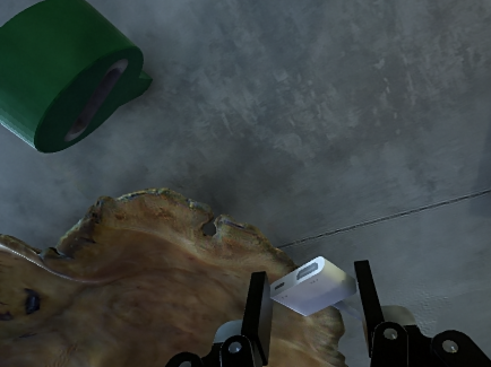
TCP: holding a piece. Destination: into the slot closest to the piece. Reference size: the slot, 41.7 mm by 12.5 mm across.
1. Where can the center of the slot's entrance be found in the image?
(95, 102)
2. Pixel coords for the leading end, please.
(294, 277)
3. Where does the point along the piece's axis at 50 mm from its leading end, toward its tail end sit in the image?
(356, 314)
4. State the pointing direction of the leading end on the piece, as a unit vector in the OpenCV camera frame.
[-0.70, -0.53, -0.48]
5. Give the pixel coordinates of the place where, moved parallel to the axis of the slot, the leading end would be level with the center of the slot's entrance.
(65, 95)
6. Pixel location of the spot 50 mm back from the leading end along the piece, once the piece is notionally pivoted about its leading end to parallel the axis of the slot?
(363, 332)
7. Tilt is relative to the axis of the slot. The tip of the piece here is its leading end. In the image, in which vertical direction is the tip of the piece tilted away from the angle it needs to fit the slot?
Down
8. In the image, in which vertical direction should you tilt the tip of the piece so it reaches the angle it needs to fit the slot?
Up
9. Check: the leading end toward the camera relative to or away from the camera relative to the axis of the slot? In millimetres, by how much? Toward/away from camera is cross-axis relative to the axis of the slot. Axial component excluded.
toward, 27.7 mm
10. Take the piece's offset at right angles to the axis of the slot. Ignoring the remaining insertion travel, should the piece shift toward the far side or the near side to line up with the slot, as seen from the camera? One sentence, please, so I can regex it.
It should shift toward the far side.
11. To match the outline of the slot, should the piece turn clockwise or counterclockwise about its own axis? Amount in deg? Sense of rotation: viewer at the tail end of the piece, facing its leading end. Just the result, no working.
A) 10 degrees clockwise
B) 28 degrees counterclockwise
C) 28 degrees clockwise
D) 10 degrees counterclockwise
A
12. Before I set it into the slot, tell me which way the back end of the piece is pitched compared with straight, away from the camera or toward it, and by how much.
Away from the camera by 13°
